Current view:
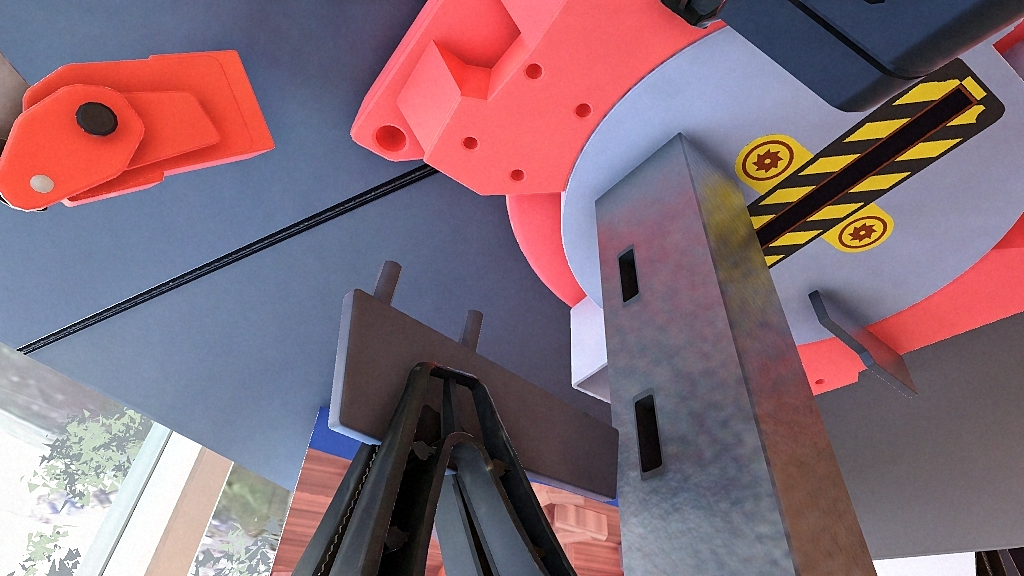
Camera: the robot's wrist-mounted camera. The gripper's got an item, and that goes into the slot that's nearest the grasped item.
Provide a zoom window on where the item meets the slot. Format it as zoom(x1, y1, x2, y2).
zoom(400, 196, 780, 576)
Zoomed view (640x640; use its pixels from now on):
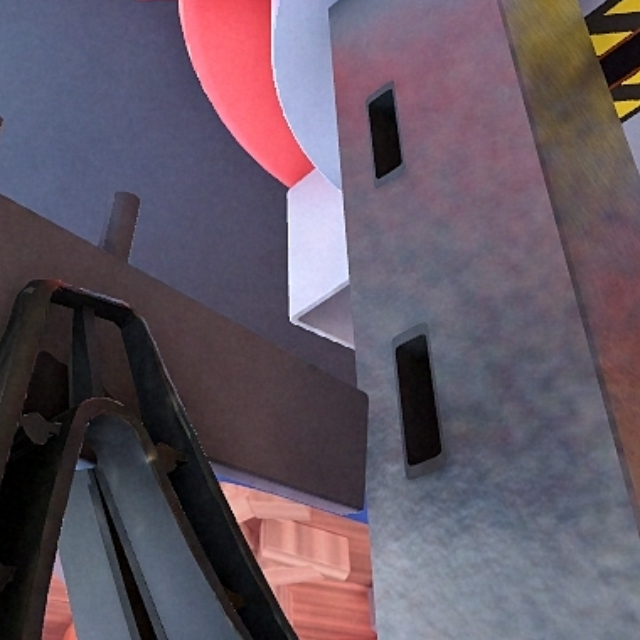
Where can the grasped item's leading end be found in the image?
[357, 454]
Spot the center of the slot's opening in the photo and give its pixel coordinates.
[417, 397]
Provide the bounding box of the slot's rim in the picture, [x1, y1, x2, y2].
[394, 331, 442, 467]
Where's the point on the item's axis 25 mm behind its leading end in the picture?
[213, 385]
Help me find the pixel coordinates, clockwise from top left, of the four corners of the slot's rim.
[394, 347], [425, 331], [442, 454], [408, 467]
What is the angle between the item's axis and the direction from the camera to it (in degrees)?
44
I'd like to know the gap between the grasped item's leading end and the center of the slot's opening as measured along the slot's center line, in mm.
6.0
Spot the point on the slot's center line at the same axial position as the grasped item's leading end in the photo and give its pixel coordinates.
[385, 381]
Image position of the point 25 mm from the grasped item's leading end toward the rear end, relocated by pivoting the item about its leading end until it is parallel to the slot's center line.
[206, 384]
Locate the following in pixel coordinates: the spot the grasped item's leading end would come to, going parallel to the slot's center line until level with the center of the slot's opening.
[389, 469]
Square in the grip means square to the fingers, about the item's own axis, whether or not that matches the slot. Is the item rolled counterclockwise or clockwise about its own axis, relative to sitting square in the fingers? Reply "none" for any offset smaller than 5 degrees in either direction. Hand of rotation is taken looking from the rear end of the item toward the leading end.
clockwise
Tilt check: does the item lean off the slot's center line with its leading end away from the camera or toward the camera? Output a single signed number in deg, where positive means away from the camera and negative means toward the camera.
3
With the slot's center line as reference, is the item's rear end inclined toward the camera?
yes
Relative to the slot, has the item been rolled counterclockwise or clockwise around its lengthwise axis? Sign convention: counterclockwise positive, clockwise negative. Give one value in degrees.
-9
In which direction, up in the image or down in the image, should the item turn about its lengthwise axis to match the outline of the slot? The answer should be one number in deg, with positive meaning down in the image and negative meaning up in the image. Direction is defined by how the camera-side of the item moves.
-9
